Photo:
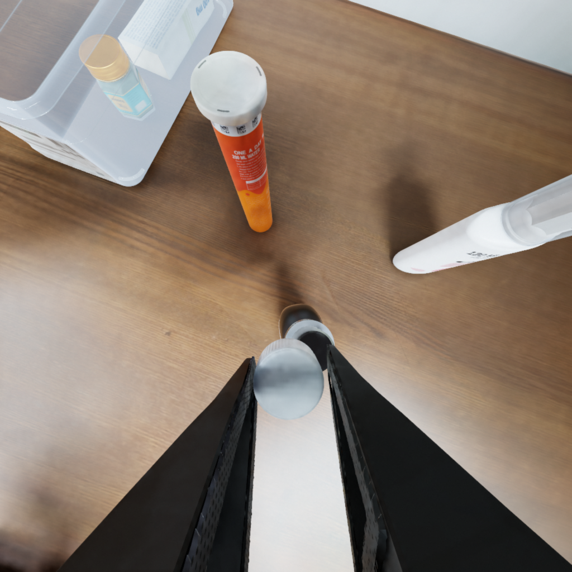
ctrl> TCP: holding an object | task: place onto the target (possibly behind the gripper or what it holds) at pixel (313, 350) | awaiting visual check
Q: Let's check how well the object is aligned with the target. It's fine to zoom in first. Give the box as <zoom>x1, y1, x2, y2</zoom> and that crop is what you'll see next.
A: <zoom>210, 300, 380, 470</zoom>
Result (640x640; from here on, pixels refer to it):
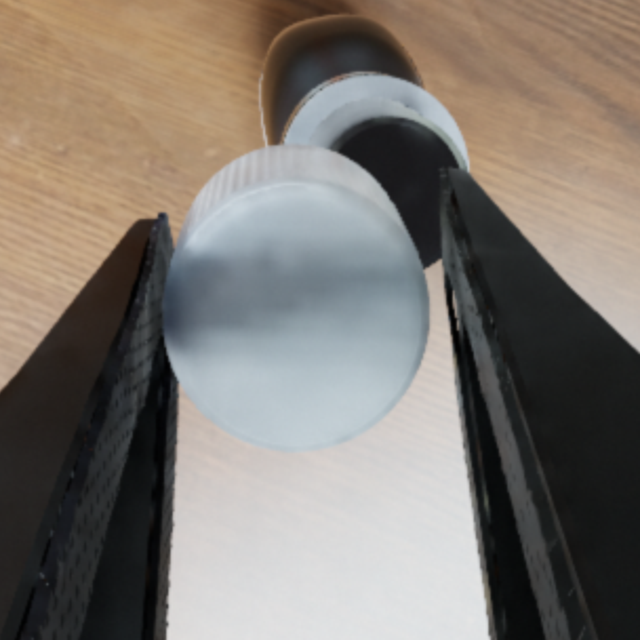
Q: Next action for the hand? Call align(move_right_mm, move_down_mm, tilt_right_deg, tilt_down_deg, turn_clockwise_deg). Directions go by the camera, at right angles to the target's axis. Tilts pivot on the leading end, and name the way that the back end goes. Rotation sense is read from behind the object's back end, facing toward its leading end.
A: align(13.6, -7.8, 0, -5, 0)
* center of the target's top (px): (391, 191)
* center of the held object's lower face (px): (292, 259)
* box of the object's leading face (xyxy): [176, 143, 406, 377]
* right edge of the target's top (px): (472, 191)
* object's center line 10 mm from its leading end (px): (295, 292)
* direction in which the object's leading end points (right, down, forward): [-0.02, 0.04, 1.00]
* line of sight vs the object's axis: 21.0°
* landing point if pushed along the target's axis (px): (291, 252)
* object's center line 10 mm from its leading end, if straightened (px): (295, 285)
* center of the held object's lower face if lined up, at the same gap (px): (395, 196)
